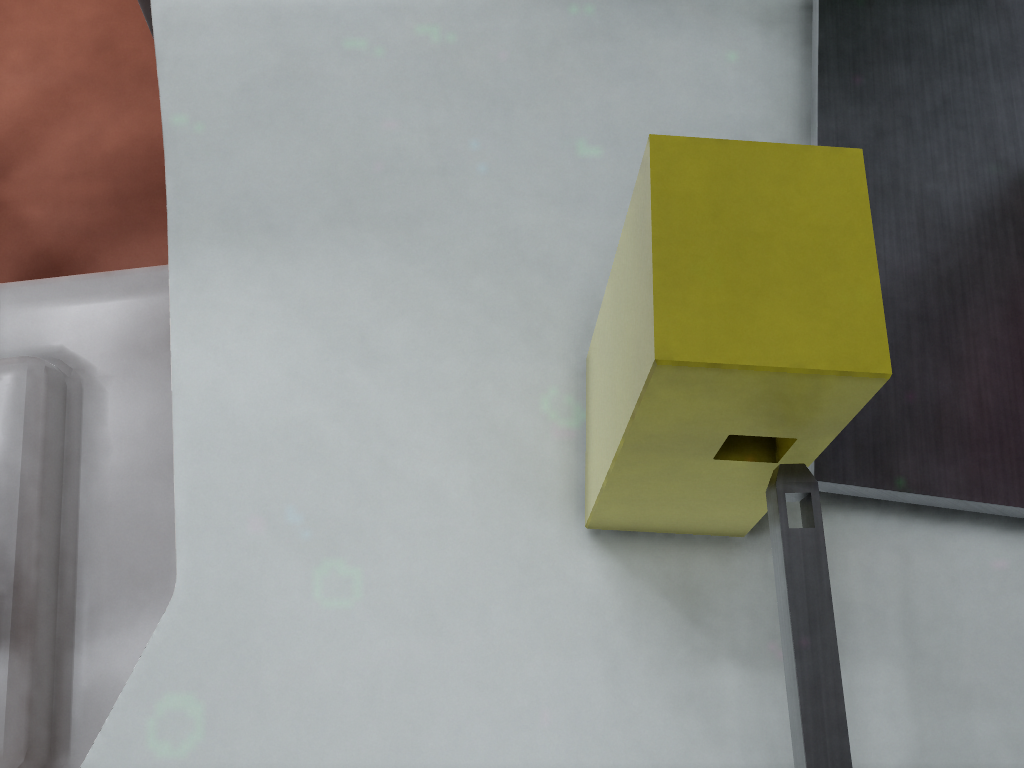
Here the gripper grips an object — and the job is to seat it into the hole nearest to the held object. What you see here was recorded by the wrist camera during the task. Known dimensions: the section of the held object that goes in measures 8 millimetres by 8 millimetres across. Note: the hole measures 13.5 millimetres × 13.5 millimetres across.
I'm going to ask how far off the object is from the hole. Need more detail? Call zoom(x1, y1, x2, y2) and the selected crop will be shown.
zoom(660, 360, 940, 640)
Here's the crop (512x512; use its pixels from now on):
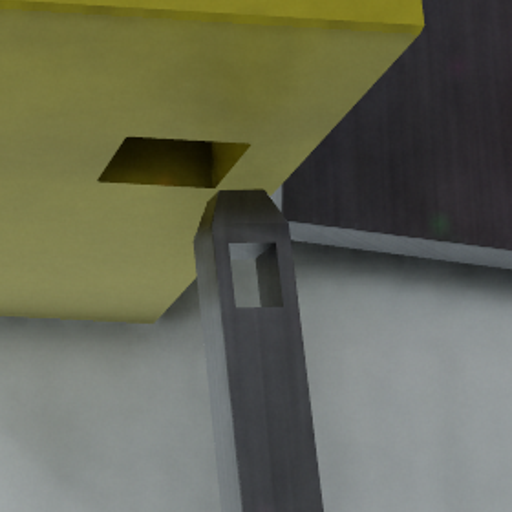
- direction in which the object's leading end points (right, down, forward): [-0.02, -0.95, 0.32]
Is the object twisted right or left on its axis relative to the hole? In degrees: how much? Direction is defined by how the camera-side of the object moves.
4° left
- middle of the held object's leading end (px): (235, 194)
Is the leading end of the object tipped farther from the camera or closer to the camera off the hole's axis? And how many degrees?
7° closer
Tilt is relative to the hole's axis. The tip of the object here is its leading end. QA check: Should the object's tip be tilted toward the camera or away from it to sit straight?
The tip should be tilted 7° away from the camera.
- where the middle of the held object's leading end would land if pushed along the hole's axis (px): (231, 144)
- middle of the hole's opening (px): (172, 163)
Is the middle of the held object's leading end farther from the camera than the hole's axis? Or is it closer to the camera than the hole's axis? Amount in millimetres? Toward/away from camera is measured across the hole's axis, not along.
4.5 mm closer
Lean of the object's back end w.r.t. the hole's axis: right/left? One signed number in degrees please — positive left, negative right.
-2
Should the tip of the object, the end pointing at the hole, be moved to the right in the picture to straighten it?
Yes
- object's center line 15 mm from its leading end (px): (251, 337)
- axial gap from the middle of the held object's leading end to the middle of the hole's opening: 5.7 mm
